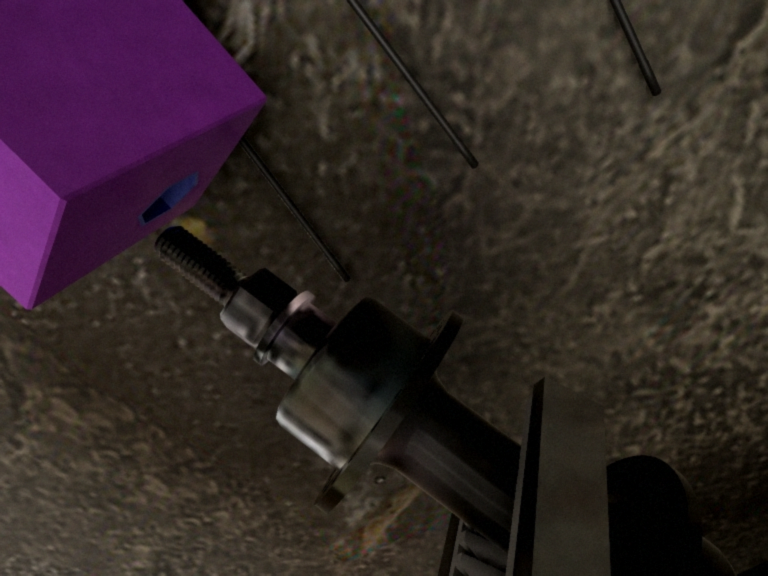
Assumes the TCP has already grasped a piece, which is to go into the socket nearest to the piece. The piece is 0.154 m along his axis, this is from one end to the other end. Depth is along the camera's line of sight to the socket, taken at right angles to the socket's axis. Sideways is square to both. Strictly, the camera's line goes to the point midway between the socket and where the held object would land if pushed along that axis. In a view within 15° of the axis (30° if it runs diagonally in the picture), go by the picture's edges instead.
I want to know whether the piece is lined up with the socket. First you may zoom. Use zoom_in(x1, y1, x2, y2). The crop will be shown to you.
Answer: zoom_in(10, 100, 360, 450)
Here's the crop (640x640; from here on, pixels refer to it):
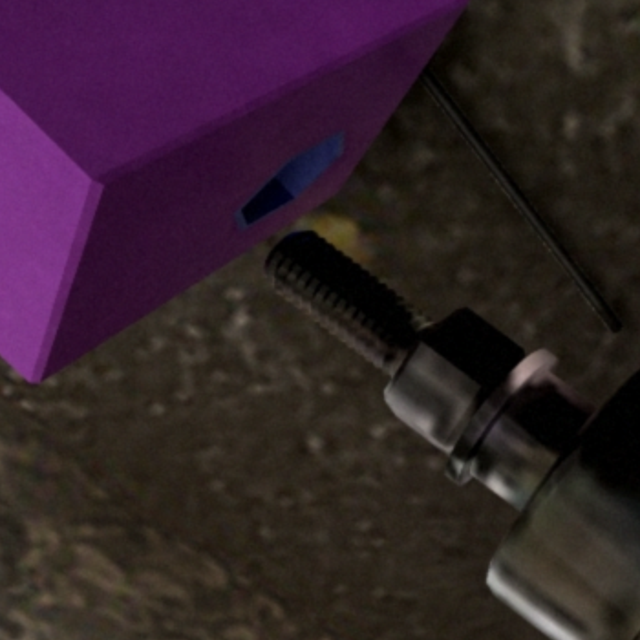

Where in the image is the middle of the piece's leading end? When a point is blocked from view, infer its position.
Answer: (286, 254)

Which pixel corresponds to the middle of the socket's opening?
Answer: (291, 181)

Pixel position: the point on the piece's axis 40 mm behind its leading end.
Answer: (585, 477)

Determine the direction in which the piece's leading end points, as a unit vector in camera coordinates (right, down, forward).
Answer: [-0.81, -0.58, 0.08]

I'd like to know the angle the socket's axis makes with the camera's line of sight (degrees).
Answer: 77.5 deg

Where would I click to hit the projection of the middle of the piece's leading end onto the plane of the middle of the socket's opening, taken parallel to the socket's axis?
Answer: (240, 207)

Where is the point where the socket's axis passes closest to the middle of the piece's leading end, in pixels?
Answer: (334, 225)

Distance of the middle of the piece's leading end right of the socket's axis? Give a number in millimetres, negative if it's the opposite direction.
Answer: -5.9

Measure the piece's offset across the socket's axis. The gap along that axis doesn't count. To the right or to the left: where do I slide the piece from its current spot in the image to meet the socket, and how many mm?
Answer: To the right, 5.9 mm

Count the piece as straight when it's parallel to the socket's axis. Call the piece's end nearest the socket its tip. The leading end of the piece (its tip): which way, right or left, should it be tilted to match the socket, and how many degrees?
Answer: Right, 8.8°

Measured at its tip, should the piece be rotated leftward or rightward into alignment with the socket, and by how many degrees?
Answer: Rightward, 8.8°

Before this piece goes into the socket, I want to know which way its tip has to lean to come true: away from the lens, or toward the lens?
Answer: Toward the lens

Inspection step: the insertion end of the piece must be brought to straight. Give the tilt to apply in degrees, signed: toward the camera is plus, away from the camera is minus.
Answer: 17.1°

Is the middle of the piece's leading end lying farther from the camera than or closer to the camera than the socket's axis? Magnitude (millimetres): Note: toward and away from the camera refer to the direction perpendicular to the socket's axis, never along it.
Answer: closer, 5.5 mm

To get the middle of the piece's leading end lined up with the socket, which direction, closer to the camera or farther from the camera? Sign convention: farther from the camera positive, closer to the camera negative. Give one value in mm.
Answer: +5.5
